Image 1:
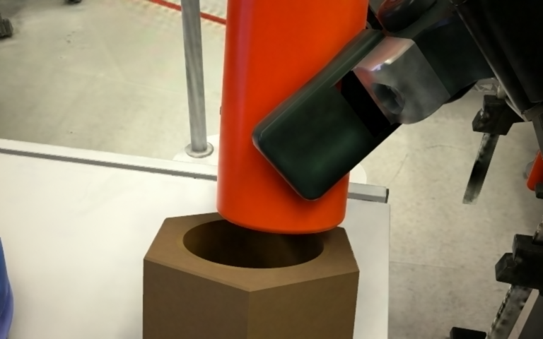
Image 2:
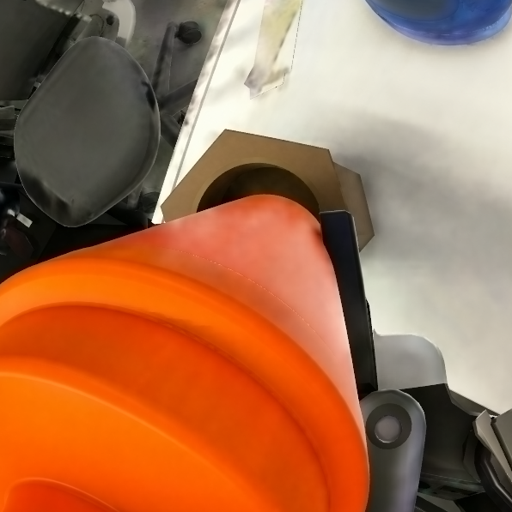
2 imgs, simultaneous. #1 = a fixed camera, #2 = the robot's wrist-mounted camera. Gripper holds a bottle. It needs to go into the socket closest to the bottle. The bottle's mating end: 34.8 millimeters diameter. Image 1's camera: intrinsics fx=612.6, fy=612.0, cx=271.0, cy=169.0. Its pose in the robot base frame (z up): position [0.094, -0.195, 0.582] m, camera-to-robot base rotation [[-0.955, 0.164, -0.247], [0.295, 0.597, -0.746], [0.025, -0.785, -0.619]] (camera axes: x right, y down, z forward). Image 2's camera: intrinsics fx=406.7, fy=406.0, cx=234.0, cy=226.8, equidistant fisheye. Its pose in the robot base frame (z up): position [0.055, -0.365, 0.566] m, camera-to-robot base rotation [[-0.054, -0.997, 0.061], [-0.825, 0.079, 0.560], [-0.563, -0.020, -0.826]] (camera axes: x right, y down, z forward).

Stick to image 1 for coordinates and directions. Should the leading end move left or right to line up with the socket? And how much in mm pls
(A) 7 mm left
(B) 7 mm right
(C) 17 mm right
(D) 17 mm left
A
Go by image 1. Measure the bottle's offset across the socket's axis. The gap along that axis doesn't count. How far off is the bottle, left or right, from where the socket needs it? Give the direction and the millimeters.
7 mm right
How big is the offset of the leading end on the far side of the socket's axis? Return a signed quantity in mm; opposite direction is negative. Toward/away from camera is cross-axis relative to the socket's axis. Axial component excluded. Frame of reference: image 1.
5
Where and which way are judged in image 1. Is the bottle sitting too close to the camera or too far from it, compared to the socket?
Too far
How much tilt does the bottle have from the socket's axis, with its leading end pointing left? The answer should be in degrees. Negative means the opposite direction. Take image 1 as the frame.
1.0
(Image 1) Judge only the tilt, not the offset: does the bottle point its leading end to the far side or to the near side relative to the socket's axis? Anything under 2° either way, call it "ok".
ok
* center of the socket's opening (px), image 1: (253, 240)
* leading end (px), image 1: (280, 213)
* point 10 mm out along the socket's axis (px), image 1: (255, 204)
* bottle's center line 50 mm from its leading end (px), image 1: (295, 23)
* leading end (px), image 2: (265, 258)
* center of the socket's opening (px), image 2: (257, 228)
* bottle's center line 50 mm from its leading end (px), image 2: (227, 323)
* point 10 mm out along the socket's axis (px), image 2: (252, 232)
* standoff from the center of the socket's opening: 6 mm
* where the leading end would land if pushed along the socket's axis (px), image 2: (268, 254)
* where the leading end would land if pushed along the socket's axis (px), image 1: (278, 236)
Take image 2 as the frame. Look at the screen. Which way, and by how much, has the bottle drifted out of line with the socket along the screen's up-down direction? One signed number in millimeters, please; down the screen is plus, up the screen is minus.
+7 mm
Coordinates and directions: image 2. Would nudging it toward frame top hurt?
No
